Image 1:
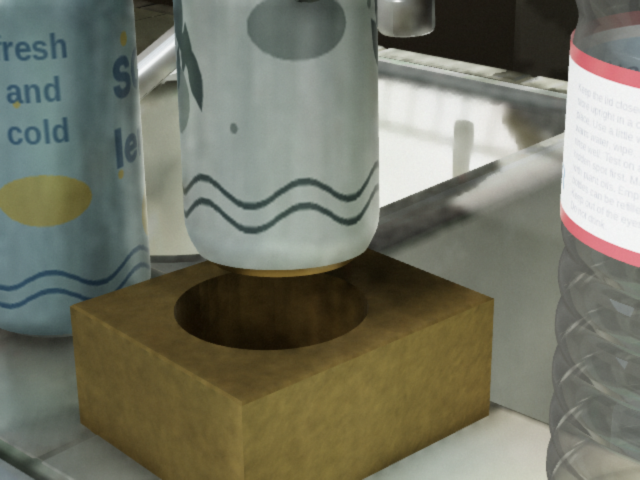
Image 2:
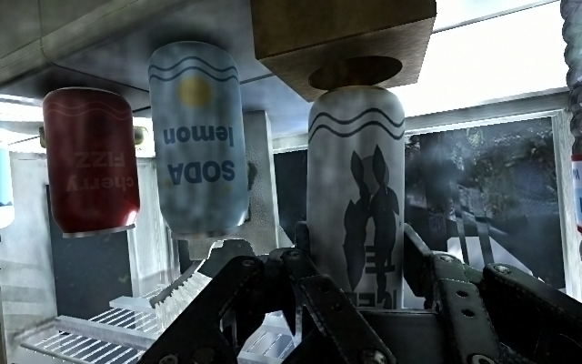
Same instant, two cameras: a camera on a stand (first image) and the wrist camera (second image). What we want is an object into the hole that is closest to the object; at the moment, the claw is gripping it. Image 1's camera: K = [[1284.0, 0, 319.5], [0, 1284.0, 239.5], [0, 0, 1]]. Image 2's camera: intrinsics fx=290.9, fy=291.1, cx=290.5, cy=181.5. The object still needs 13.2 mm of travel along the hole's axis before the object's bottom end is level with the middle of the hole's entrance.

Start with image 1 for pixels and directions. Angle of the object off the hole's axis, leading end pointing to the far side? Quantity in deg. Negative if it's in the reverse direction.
-6
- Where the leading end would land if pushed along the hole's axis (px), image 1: (284, 302)
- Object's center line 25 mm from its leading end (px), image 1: (280, 163)
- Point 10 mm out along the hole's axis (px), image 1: (270, 271)
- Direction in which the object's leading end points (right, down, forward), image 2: [0.02, -1.00, 0.03]
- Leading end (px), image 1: (283, 256)
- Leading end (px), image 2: (355, 97)
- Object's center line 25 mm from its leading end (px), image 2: (354, 142)
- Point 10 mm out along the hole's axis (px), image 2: (355, 93)
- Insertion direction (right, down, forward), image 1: [0.01, 0.93, 0.37]

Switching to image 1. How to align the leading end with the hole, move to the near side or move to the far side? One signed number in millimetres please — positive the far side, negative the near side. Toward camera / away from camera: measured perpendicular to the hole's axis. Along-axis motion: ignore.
-2.4
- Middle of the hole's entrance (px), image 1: (271, 306)
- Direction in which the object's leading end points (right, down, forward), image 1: [0.02, 0.96, 0.26]
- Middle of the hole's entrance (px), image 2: (353, 76)
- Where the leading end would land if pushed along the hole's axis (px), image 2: (353, 73)

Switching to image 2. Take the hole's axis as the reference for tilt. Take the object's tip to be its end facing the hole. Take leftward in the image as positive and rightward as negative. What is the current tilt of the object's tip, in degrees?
-6°
